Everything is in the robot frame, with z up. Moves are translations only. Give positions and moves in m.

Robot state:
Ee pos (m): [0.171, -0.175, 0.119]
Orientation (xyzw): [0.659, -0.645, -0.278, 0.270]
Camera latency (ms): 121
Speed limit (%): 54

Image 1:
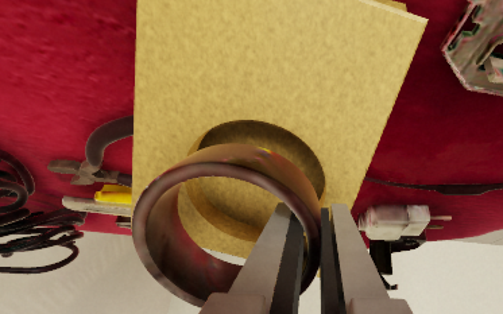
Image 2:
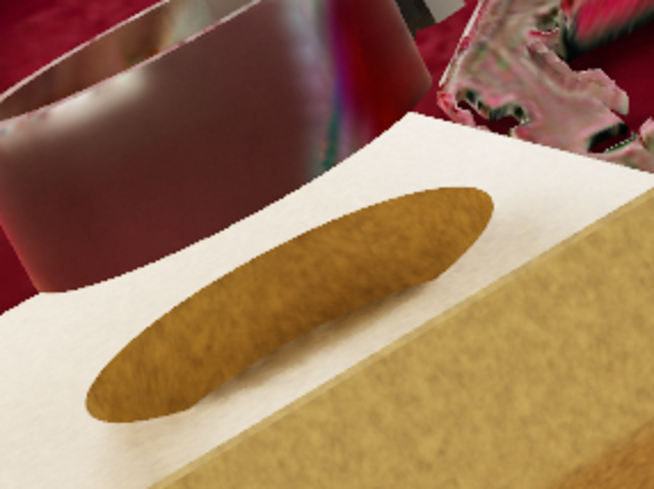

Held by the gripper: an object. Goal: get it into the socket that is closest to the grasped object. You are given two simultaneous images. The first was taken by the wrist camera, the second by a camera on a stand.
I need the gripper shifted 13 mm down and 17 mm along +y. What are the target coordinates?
[0.171, -0.158, 0.106]
